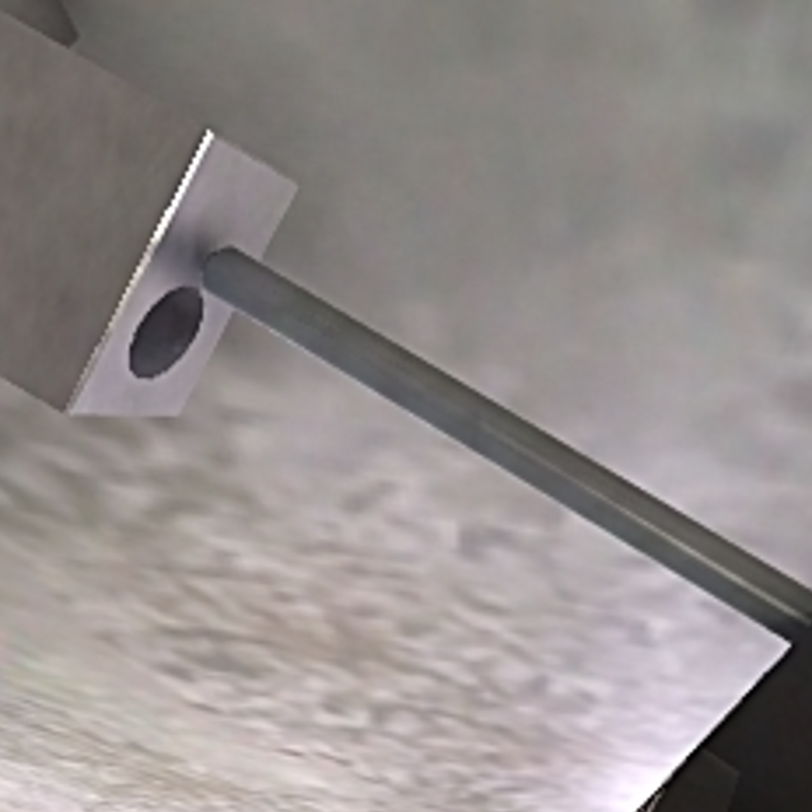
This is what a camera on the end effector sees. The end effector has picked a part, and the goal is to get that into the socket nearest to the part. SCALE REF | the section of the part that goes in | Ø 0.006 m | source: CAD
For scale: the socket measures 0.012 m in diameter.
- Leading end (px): (213, 264)
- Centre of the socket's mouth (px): (167, 333)
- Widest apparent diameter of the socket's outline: 108 px
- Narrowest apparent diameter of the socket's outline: 54 px
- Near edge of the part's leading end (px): (199, 255)
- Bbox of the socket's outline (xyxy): [128, 285, 203, 379]
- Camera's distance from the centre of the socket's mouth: 12.3 cm
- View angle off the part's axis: 58 deg
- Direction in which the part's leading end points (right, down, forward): [-0.85, -0.50, 0.12]
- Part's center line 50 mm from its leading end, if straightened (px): (596, 485)
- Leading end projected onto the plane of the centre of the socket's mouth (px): (209, 263)

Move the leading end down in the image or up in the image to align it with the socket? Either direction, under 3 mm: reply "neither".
Down

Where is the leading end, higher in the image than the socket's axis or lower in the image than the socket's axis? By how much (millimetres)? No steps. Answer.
Higher, 9.2 mm

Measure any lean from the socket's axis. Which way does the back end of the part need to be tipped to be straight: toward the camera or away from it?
The back end needs to be tipped away from the camera.

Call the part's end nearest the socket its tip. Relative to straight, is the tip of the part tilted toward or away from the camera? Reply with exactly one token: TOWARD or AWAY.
AWAY
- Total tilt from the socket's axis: 5 deg
